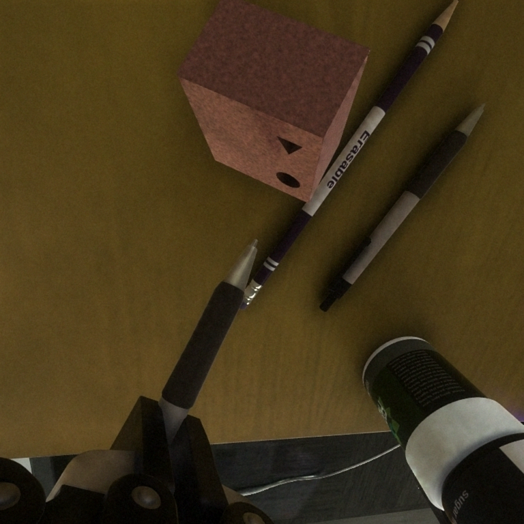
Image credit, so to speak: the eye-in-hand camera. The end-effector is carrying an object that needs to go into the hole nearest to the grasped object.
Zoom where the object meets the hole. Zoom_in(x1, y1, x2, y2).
zoom_in(190, 160, 370, 340)
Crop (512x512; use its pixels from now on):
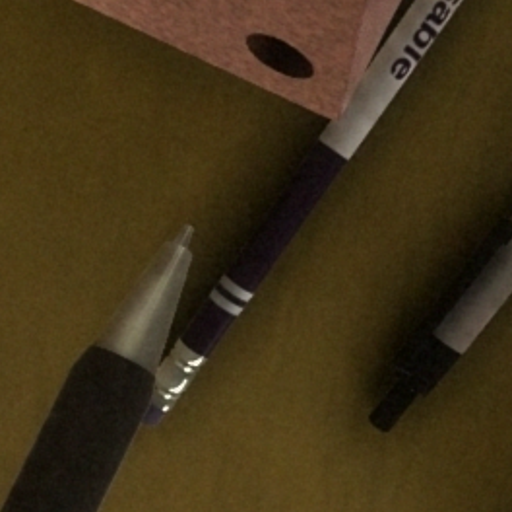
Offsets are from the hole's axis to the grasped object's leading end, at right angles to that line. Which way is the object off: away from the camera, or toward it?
away
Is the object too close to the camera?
No.
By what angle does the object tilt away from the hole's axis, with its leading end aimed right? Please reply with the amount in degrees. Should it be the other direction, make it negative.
-2
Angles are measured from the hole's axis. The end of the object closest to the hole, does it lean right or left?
It leans left.
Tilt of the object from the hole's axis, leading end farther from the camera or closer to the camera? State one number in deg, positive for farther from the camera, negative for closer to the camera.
9
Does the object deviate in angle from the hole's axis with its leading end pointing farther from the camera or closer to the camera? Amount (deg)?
9 degrees farther
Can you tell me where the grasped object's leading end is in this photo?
[189, 226]
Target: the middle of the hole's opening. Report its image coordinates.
[279, 56]
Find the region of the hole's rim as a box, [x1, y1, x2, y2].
[245, 33, 314, 78]
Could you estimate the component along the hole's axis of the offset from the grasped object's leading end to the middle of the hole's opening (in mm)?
23.4
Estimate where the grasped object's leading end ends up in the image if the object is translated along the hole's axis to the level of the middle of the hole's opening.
[275, 64]
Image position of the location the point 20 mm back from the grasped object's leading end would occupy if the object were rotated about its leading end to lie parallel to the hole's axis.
[112, 372]
